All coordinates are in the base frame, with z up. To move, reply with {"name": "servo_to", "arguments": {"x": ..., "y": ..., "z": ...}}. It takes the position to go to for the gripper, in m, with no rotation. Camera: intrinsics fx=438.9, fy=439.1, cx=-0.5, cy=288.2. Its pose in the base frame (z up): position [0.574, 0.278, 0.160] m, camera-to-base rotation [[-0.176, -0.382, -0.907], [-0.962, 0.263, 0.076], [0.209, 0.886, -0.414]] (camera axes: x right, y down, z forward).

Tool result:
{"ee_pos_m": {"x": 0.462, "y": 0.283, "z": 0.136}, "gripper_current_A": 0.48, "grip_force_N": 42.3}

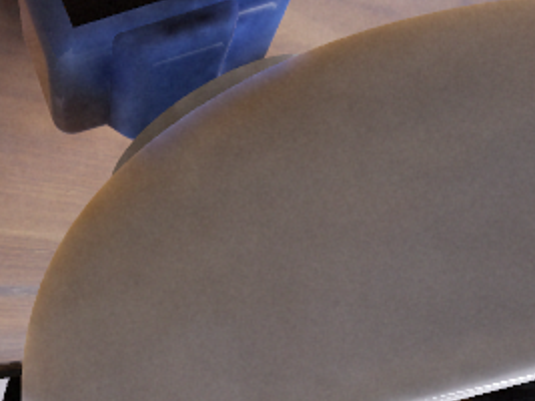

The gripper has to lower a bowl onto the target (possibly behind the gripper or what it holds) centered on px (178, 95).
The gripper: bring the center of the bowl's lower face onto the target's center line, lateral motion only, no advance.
{"name": "servo_to", "arguments": {"x": 0.466, "y": 0.286, "z": 0.136}}
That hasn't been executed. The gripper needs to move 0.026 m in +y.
{"name": "servo_to", "arguments": {"x": 0.462, "y": 0.309, "z": 0.136}}
